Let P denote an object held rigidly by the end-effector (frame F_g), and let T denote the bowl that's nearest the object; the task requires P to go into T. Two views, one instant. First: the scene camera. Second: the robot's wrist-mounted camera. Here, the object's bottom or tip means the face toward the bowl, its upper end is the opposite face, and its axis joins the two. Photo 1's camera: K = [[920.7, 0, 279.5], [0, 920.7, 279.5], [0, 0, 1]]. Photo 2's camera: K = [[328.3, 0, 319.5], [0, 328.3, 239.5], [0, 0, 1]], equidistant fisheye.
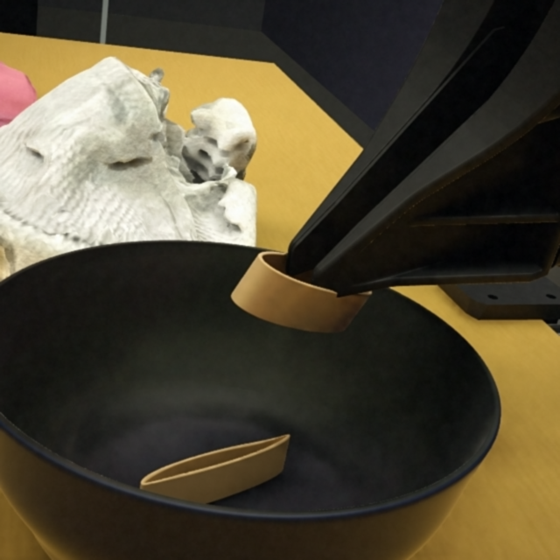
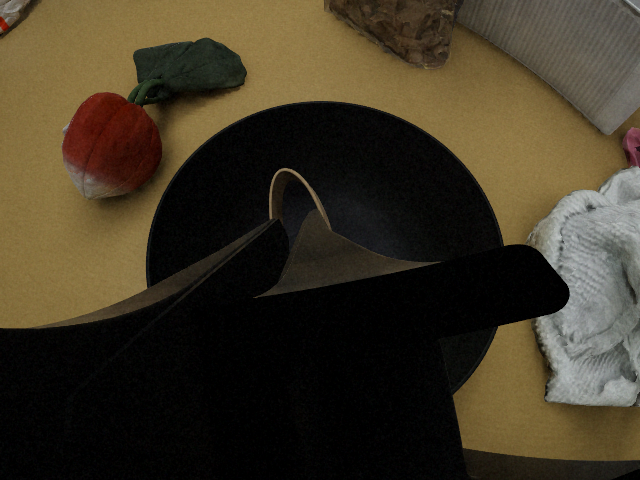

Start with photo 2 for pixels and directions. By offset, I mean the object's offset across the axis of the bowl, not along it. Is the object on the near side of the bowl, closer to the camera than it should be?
Yes
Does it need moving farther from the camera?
Yes.
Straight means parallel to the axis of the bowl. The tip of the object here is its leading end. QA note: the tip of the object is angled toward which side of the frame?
Right
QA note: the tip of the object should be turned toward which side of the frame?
Left
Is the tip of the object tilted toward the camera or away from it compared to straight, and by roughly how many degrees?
Away from the camera, 23°
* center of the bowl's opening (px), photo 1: (238, 343)
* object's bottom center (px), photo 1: (288, 313)
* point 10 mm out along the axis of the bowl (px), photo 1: (243, 316)
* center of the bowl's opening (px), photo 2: (331, 235)
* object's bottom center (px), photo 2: (309, 244)
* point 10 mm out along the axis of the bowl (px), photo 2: (333, 225)
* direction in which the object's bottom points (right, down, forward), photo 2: [0.13, 0.02, 0.99]
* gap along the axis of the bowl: 15.1 mm
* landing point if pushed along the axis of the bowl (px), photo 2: (309, 258)
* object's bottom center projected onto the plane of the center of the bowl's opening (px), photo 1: (281, 355)
